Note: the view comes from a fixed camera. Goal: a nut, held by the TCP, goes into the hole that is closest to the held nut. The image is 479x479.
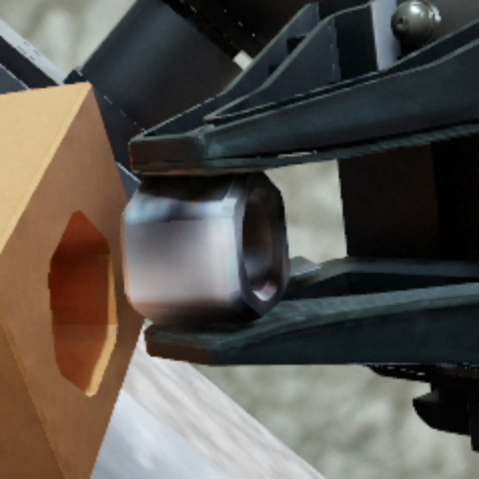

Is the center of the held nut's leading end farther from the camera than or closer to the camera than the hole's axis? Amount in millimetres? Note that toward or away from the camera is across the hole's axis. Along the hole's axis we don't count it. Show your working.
Leading end at (153, 248), hole at (85, 302)
Gap along the axis ≈ 7.3 mm
Pushed straight in, it lands at (103, 251)
Its miss has a component of 21.4 px farther from the camera
Scale that way ≈ 2.69 px/mm
Offset = 21.4 / 2.69 = 8.0 mm
Answer: Farther, 8.0 mm
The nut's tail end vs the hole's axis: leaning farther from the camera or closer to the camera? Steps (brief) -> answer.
Leading end at (153, 248)
10 mm back along its center line: (221, 245)
If it were straight, that would be at (224, 244)
The difference has a component of 2.5 px closer to the camera
At about 2.0 px/mm, that's 2.5 / 2.0 = 1.2 mm
Its tail end leans asin(1.2 / 10) = 7° that way, so its leading end points farther from the camera
Answer: Closer
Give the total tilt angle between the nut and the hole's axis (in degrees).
7°
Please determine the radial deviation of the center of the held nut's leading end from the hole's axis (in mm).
10.6 mm
